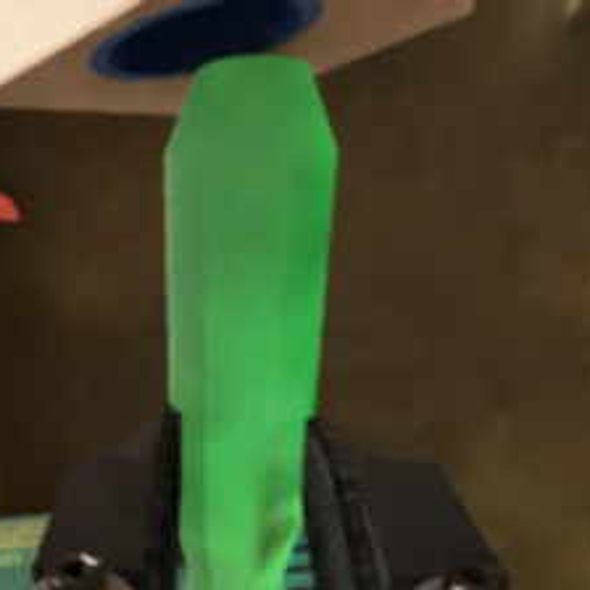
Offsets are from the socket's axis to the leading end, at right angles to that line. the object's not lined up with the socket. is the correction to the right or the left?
to the left
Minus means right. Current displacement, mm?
-6 mm
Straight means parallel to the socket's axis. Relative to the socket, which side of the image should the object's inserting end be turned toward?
Left
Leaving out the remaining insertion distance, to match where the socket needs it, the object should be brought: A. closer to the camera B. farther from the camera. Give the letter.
A
